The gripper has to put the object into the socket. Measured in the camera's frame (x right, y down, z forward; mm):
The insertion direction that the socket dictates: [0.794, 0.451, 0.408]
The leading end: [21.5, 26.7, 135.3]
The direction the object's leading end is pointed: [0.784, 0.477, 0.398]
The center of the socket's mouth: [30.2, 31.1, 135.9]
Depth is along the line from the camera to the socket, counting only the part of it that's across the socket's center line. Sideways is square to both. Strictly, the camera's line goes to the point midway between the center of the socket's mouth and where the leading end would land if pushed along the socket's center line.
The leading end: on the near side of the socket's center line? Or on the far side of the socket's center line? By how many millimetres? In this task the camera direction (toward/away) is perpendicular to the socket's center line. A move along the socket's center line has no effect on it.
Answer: Far side, 3.4 mm
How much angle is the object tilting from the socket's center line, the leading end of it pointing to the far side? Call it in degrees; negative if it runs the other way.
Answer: 0
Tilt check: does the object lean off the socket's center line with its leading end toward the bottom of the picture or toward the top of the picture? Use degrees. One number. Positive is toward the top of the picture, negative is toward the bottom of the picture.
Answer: -2
